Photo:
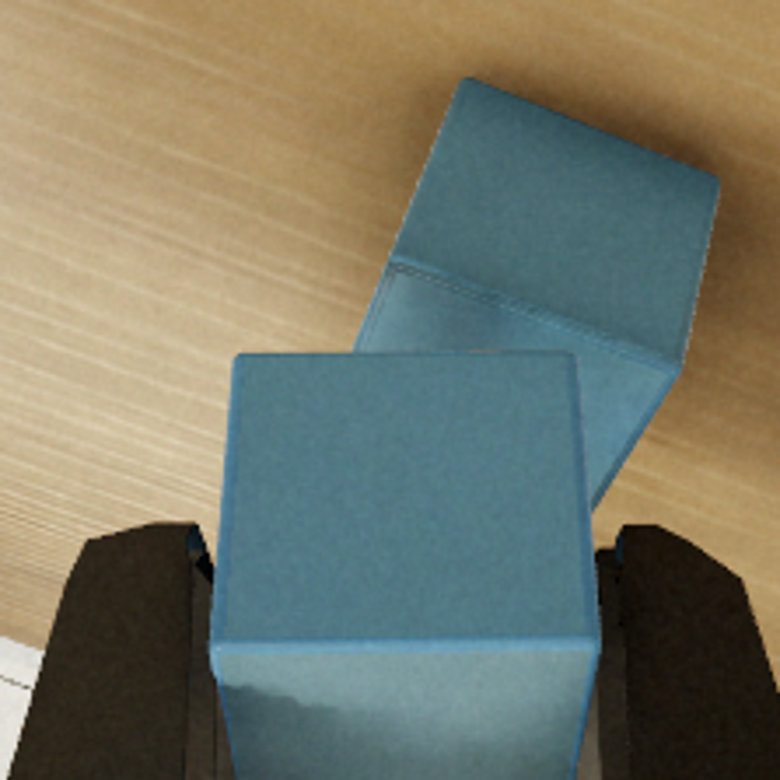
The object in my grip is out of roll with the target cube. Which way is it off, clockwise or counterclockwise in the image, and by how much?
Counterclockwise, by 15°.

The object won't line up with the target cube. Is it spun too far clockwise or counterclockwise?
It's spun 15° too far counterclockwise.

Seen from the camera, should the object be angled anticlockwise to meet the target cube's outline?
No

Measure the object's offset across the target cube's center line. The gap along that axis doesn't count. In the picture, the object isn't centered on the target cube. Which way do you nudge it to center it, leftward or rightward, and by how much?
Rightward, 6.2 mm

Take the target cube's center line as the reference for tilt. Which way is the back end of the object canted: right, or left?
It's canted right.

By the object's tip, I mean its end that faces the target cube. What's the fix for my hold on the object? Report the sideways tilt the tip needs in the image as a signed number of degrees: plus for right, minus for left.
15°

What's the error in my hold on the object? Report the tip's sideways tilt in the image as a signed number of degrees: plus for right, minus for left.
-15°

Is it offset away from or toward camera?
Toward
